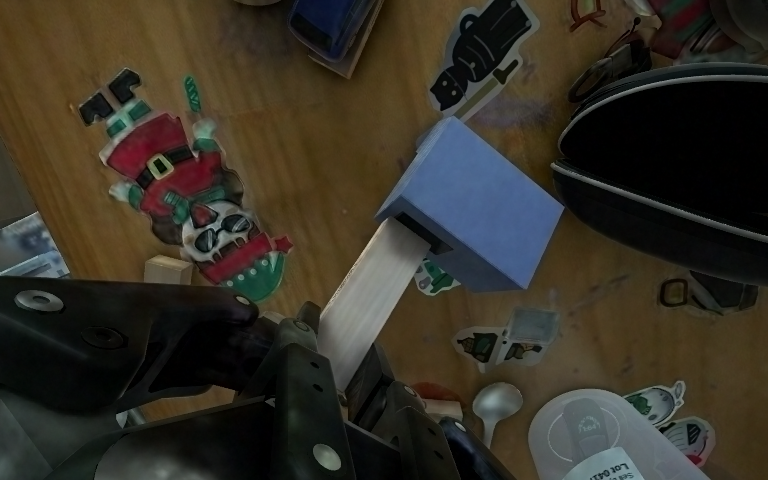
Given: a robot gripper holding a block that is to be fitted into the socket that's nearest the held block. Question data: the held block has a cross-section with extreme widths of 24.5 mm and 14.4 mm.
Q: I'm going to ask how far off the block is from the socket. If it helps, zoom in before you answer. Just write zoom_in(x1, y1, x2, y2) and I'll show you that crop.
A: zoom_in(290, 190, 540, 440)
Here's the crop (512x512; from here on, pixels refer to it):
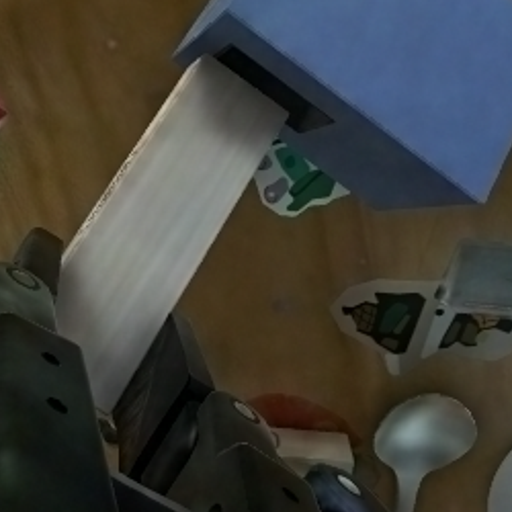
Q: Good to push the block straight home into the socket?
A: Not yet. Move the block 6.0 mm right and 4.7 mm to the near side. Then guide it straight in.
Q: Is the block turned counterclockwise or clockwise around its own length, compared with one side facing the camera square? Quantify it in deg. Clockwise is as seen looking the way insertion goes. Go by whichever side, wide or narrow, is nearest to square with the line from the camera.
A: clockwise, 10°
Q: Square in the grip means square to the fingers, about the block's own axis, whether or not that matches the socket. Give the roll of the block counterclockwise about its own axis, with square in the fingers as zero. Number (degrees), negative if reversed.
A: 2
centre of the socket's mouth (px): (267,91)
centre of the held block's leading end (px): (238,88)
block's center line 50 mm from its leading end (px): (122,270)
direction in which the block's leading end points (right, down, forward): [0.52, -0.79, 0.31]
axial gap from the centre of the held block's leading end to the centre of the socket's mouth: 1.3 mm
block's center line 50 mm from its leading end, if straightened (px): (123,270)
